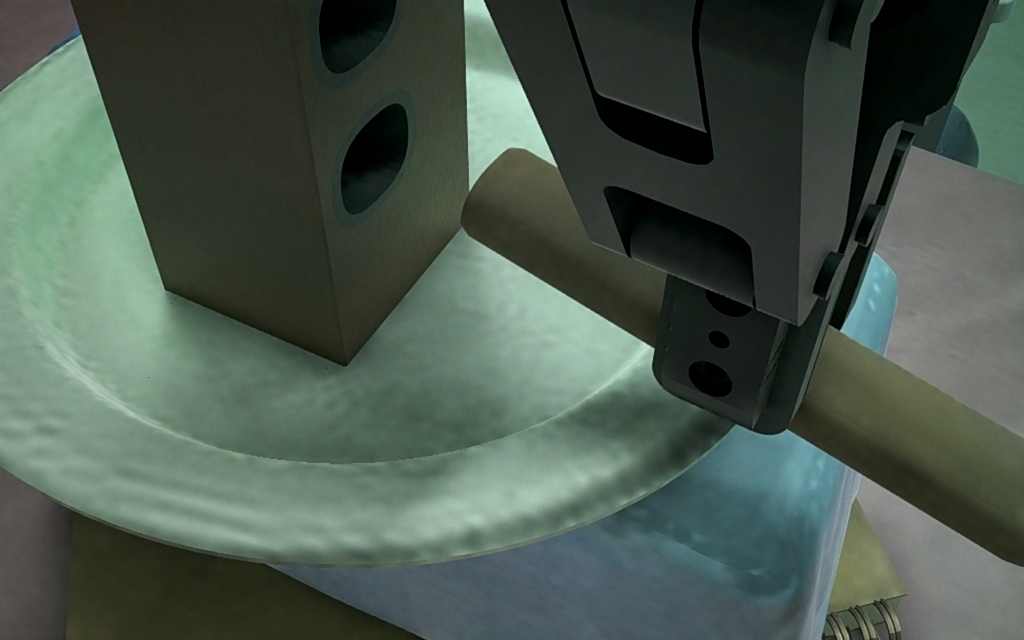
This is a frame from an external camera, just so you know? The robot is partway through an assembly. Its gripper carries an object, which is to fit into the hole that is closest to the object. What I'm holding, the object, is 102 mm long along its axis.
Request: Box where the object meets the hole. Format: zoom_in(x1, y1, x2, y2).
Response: zoom_in(300, 0, 780, 480)
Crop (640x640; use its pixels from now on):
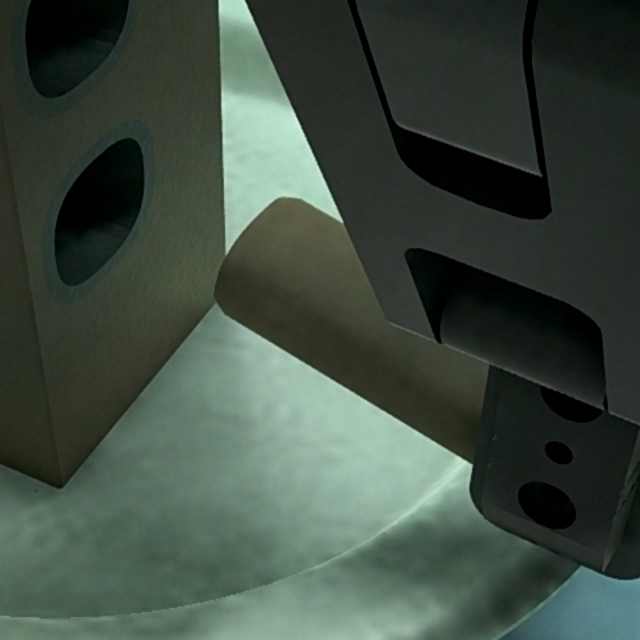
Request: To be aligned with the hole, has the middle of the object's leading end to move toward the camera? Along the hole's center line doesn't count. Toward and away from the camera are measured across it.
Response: No
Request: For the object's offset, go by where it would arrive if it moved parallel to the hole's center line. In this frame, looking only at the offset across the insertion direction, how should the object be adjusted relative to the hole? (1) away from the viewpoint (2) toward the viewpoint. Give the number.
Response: 1
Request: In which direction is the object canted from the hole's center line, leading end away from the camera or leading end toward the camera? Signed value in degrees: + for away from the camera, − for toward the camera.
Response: -5.5
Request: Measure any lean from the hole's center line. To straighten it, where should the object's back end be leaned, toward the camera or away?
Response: It should be leaned toward the camera.
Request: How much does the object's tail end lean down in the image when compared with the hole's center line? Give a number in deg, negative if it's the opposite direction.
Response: 10.9
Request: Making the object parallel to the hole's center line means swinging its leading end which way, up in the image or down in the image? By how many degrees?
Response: 10.9 deg down
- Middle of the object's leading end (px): [250, 248]
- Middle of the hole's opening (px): [101, 212]
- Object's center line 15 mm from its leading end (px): [351, 308]
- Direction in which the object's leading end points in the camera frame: [-0.83, -0.52, 0.20]
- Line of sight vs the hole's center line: 62.4 deg
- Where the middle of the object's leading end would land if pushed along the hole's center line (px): [101, 196]
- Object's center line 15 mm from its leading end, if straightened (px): [358, 286]
